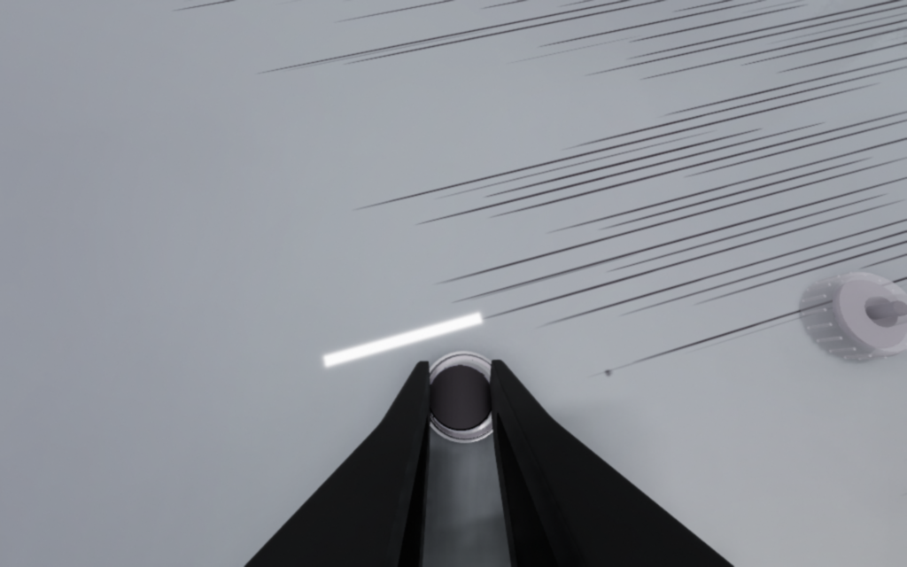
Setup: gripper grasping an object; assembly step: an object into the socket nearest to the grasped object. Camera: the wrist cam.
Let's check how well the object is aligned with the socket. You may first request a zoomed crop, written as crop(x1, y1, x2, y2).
crop(370, 310, 510, 450)
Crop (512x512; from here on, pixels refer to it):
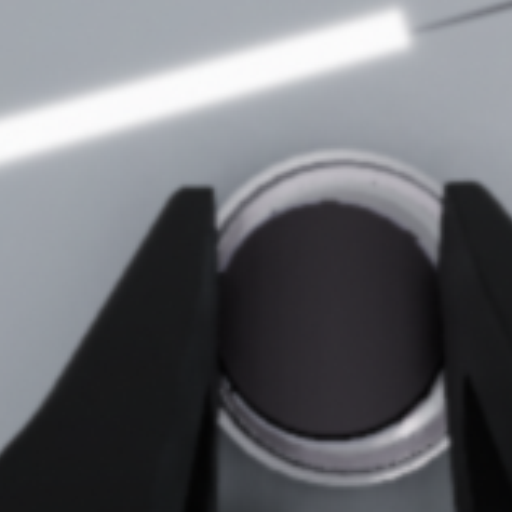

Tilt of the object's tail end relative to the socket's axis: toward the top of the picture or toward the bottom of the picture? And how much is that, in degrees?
Up, 18°

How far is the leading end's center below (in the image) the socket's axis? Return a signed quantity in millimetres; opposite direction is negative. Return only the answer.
+0.7

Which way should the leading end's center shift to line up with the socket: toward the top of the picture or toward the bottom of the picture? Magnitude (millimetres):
Up, 0.7 mm

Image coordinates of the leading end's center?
[329, 324]

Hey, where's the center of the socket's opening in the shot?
[347, 313]

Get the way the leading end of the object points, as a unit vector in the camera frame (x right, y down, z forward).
[-0.01, 0.56, 0.83]

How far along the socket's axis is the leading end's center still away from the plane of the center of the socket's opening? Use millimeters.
Can't tell exactly when looking along the axis: probably 0 to 11 mm. A side view would help.

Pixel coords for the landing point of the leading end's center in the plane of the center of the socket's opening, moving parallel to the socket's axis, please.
[327, 322]

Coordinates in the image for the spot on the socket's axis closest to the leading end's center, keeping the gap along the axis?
[350, 315]

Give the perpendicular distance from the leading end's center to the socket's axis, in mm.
1.9 mm
